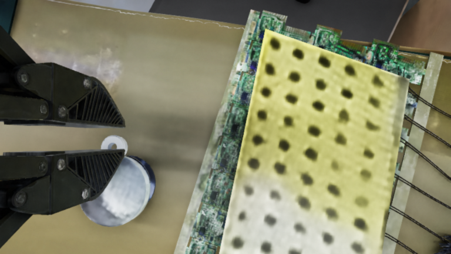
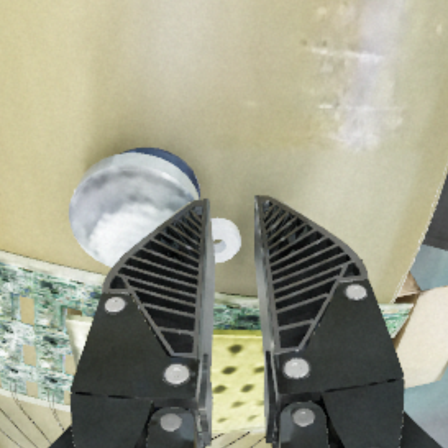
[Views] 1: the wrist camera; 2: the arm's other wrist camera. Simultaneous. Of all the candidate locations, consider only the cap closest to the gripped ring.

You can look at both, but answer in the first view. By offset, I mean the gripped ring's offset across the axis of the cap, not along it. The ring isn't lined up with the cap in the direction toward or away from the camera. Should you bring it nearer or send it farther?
Farther
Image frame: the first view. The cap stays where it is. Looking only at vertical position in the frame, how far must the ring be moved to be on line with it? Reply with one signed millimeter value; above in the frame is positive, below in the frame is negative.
-27.1 mm
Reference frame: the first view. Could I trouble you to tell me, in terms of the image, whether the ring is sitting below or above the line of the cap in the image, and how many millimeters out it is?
Above, 27.1 mm
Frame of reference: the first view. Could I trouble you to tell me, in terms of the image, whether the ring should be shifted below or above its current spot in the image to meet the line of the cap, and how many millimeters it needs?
Below, 27.1 mm
